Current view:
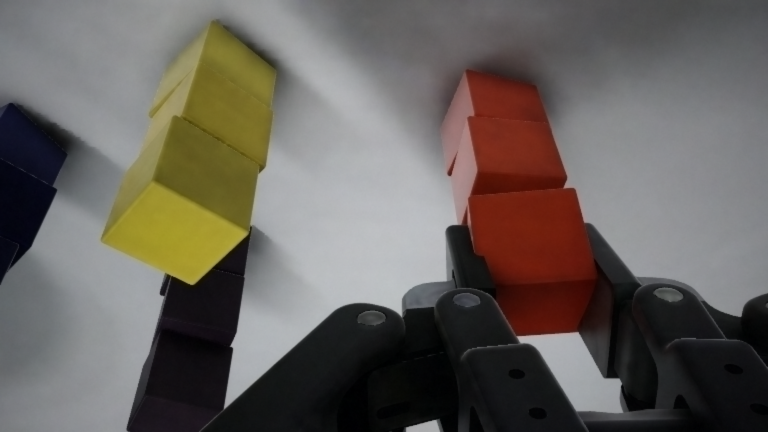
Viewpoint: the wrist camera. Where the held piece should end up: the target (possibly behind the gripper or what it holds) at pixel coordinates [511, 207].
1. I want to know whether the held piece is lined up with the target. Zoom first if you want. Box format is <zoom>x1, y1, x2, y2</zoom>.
<zoom>320, 30, 690, 400</zoom>
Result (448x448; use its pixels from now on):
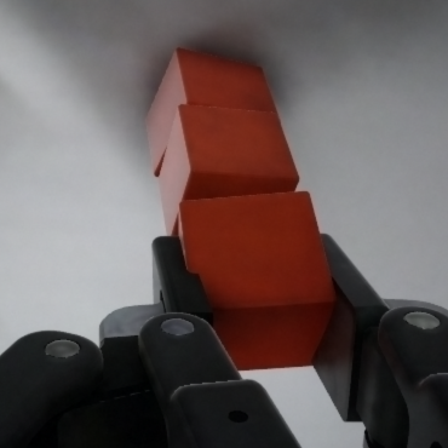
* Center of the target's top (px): [232, 215]
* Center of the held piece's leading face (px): [239, 232]
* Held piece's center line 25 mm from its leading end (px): [259, 338]
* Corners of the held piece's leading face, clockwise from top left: [178, 199], [309, 188], [294, 262], [178, 271]
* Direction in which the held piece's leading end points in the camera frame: [-0.03, -0.80, 0.61]
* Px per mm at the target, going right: 4.3
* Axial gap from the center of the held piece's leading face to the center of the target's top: 18.2 mm
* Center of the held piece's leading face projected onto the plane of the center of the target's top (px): [225, 175]

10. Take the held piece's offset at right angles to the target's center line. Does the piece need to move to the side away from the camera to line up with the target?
Yes

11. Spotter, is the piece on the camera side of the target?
Yes

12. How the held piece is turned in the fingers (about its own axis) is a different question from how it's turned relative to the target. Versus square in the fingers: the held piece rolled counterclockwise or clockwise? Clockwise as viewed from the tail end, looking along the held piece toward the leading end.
Counterclockwise

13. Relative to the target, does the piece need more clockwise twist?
Yes.

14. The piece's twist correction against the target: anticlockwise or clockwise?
The twist correction is clockwise.

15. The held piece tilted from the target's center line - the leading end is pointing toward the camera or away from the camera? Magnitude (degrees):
Toward, 8°

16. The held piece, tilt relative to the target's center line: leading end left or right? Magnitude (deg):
Right, 3°
